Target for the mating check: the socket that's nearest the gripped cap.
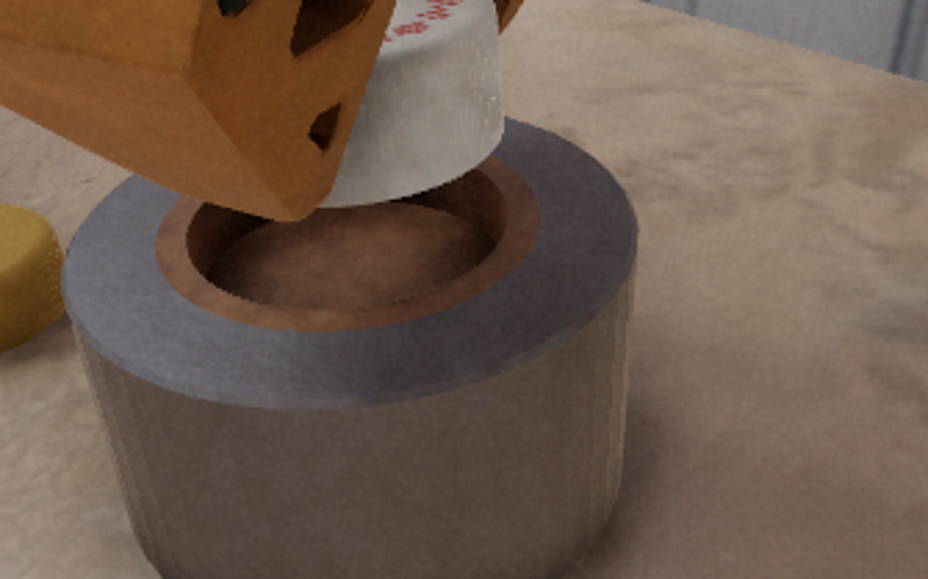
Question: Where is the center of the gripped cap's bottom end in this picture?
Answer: [351, 135]
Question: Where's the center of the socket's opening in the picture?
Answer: [346, 217]
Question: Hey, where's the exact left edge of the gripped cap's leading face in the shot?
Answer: [201, 154]
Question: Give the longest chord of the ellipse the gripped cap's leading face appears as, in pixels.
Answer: 304
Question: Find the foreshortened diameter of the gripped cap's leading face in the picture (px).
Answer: 124
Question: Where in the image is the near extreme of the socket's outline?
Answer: [354, 308]
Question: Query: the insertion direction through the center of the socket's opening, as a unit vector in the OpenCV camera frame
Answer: [0.09, 0.84, 0.53]
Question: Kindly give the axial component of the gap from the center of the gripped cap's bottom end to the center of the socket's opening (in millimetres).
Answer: 9.7
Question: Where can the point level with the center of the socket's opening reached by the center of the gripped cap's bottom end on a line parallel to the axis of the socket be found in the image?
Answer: [359, 218]
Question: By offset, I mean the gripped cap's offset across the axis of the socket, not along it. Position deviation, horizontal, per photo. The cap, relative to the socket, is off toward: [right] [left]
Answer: Right
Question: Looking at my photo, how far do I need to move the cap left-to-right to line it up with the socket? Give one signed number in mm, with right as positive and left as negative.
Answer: -1.4 mm
